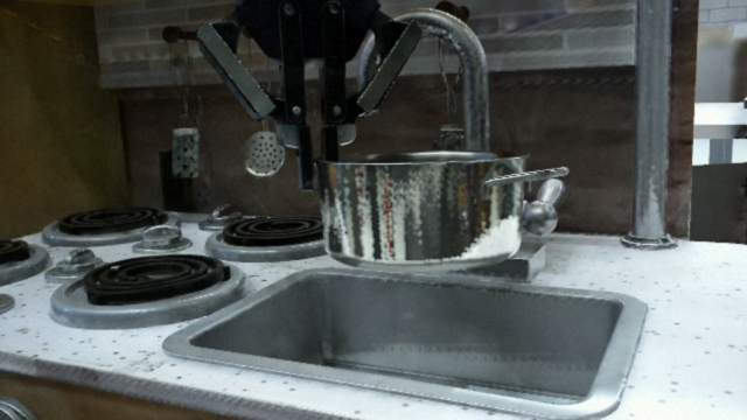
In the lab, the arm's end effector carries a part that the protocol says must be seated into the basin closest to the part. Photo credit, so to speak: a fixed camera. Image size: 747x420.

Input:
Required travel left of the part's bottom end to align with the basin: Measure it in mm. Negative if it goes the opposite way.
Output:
6.5
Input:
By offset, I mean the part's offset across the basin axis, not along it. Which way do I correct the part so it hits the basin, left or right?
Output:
left
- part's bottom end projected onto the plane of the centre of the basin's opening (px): (423, 312)
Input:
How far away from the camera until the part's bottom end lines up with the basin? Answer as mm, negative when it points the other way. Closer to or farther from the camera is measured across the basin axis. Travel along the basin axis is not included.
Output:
-15.0
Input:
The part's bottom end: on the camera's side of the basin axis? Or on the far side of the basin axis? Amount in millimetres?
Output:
15.0 mm to the far side
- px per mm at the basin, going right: 1.7
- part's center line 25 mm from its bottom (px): (421, 216)
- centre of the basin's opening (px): (413, 321)
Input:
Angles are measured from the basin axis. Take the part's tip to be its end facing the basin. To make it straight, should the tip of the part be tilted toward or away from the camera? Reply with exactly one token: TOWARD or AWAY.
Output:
AWAY
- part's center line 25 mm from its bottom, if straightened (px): (421, 216)
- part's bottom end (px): (422, 256)
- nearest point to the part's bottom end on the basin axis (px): (411, 263)
